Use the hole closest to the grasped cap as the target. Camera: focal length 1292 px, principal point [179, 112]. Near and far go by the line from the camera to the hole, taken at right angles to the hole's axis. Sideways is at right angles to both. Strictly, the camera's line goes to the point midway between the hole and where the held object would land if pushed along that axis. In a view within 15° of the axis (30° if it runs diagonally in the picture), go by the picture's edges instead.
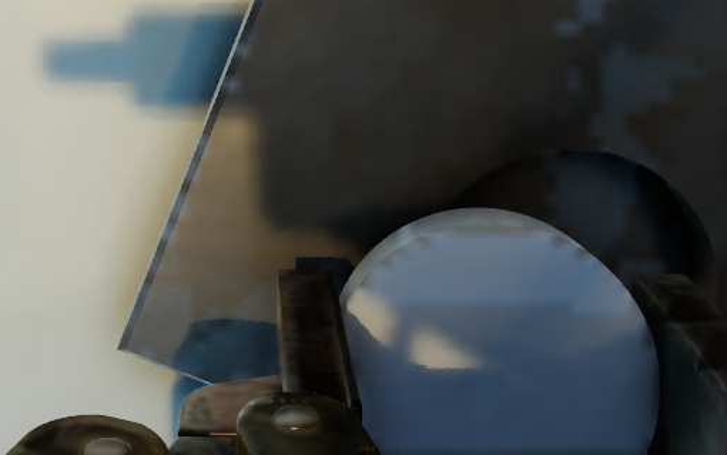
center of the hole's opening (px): [565, 294]
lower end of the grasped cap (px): [478, 356]
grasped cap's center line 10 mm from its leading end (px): [486, 374]
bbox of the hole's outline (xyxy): [415, 149, 717, 433]
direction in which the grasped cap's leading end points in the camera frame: [0.13, -0.04, 0.99]
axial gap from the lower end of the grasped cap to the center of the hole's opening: 8.3 mm
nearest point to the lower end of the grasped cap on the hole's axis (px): [580, 315]
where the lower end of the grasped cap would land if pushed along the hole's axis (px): [468, 334]
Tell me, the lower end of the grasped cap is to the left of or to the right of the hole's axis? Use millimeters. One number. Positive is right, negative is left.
-14.1
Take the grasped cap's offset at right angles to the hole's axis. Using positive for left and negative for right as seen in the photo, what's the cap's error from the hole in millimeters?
+14.1 mm
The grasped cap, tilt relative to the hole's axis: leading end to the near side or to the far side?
far side
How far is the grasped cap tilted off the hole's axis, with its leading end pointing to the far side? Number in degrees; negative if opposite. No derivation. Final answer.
9
